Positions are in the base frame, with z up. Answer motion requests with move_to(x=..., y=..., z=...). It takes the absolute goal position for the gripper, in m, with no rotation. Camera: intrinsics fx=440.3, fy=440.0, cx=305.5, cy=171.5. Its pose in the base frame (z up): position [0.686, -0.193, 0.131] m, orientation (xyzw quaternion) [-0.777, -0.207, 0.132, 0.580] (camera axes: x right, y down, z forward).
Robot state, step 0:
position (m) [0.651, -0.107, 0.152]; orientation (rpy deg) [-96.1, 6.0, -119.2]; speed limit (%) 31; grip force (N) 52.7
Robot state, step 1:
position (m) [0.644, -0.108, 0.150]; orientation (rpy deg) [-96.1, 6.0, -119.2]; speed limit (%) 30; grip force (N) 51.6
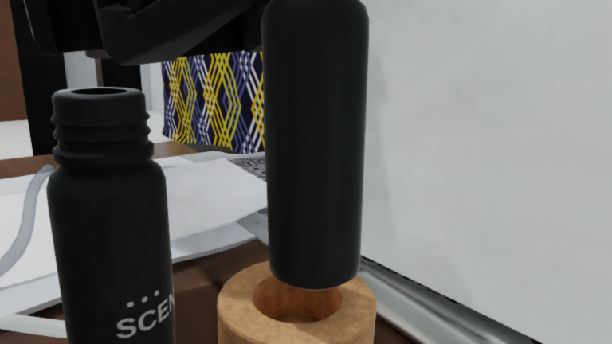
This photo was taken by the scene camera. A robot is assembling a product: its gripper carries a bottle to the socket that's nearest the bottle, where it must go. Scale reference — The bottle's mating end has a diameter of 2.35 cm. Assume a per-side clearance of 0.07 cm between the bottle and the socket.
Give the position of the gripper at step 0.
[0.651, -0.107, 0.152]
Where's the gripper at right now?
[0.644, -0.108, 0.150]
